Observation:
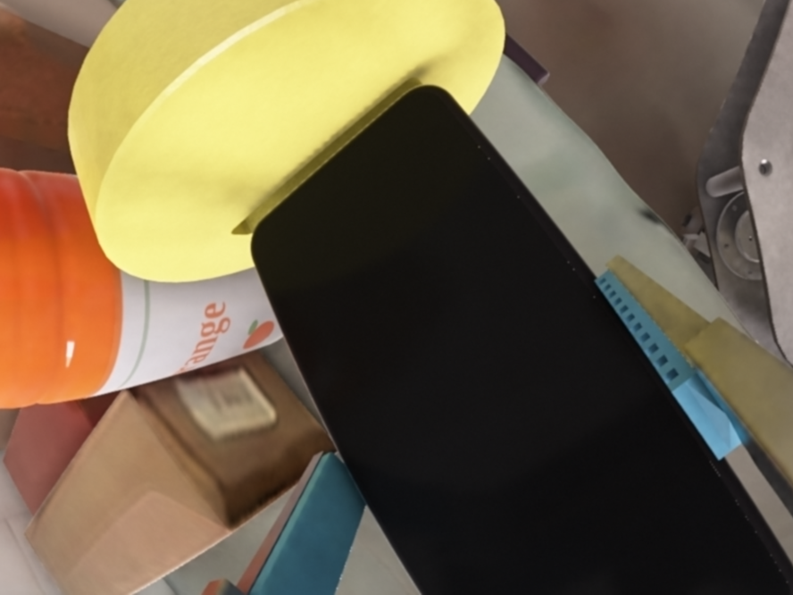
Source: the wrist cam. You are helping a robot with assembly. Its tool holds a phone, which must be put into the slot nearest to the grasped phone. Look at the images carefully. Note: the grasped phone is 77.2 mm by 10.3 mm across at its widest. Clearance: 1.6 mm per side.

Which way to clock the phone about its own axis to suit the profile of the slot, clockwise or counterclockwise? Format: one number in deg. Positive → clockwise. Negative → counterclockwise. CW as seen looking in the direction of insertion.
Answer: -0.2

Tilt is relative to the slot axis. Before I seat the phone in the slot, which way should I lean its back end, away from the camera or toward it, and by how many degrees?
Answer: Away from the camera, by 13.7 degrees.

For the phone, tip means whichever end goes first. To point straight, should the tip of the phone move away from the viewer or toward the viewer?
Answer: toward

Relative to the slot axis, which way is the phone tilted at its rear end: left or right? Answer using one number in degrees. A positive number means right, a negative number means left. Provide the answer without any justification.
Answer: -3.2

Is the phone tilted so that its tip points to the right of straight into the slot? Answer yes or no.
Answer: yes

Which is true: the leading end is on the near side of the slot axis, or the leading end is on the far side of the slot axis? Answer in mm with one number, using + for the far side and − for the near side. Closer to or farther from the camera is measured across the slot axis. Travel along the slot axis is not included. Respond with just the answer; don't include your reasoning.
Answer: -9.0

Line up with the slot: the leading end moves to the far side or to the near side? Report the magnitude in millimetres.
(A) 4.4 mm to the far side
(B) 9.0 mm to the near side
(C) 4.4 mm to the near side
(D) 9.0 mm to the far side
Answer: D

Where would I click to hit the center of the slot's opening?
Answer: [322, 163]

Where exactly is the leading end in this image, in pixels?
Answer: [336, 161]

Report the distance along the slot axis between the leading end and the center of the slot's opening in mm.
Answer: 6.0 mm

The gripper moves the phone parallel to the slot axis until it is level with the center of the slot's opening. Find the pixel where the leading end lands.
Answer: [326, 146]

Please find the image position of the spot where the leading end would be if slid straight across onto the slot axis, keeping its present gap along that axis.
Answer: [331, 177]
